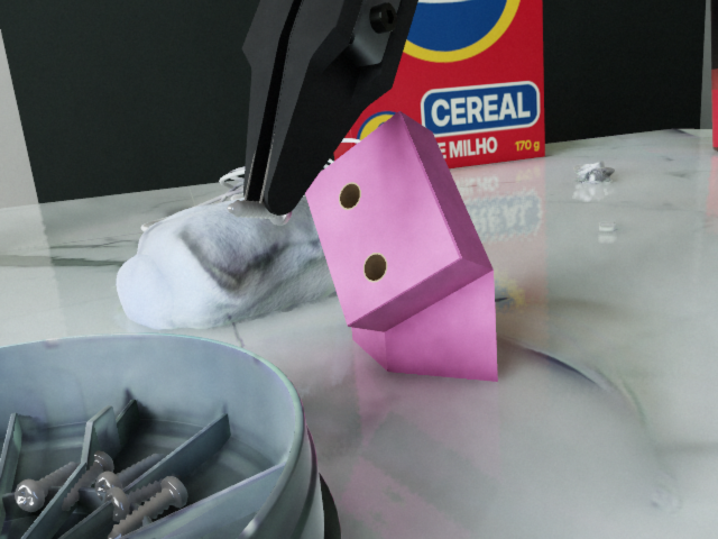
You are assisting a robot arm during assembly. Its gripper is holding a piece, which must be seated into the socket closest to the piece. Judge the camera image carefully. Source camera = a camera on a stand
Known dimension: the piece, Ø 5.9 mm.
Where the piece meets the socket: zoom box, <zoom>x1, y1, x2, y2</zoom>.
<zoom>180, 120, 460, 400</zoom>
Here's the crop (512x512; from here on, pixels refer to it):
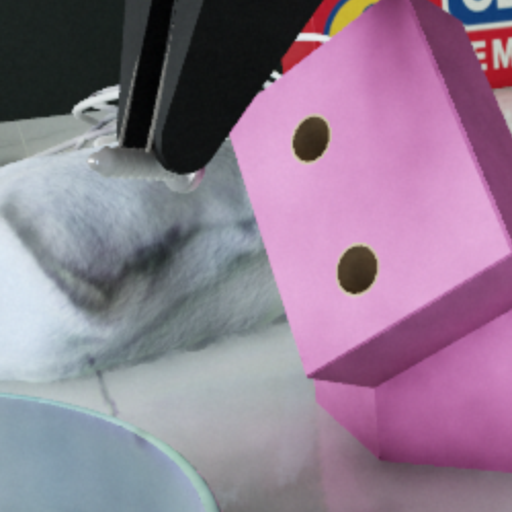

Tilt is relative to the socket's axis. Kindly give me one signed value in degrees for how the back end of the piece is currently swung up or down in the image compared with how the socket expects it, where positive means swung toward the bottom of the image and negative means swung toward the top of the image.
+11.2°

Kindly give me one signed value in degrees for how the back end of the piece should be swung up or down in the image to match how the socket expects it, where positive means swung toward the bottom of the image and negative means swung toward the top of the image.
-11.2°

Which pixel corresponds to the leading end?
(192, 166)

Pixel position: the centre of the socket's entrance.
(357, 269)

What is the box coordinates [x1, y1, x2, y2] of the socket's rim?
[337, 245, 377, 293]

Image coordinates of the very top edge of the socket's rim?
(364, 245)

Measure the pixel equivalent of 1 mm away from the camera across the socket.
5.7

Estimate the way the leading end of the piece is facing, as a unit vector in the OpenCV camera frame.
[0.62, -0.03, 0.78]

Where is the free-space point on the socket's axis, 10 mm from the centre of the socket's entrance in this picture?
(312, 256)

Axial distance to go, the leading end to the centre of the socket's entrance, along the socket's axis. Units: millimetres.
35 mm

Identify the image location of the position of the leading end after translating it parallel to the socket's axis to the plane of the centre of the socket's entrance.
(365, 225)
